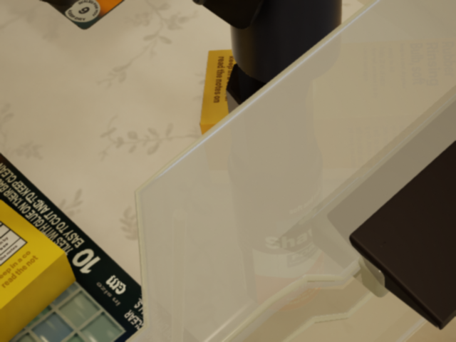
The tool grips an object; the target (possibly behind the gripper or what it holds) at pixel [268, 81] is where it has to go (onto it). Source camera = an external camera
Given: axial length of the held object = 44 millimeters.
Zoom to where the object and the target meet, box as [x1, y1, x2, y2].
[160, 0, 410, 250]
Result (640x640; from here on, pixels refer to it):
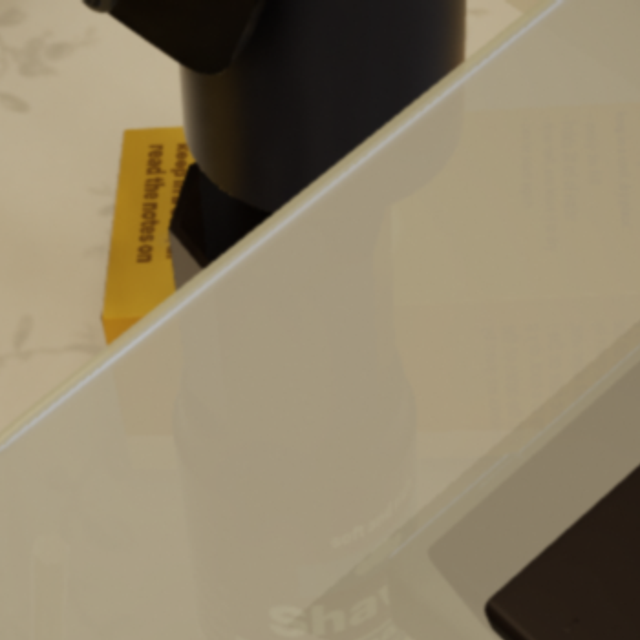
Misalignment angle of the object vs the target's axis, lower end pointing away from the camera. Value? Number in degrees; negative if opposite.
-1
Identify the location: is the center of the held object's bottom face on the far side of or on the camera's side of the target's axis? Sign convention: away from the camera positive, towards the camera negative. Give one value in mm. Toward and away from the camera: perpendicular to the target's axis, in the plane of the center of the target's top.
-2.5
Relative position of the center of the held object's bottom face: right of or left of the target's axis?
right
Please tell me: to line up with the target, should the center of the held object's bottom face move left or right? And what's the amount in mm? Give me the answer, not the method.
6.3 mm left
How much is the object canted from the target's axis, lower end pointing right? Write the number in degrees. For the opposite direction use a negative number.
-1
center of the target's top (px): (278, 209)
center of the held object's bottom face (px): (323, 115)
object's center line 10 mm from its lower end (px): (321, 57)
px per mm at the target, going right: 7.8
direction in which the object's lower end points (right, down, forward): [0.06, 0.62, 0.79]
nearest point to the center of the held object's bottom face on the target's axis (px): (271, 104)
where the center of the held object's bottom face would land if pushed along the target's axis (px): (328, 220)
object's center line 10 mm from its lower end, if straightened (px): (320, 58)
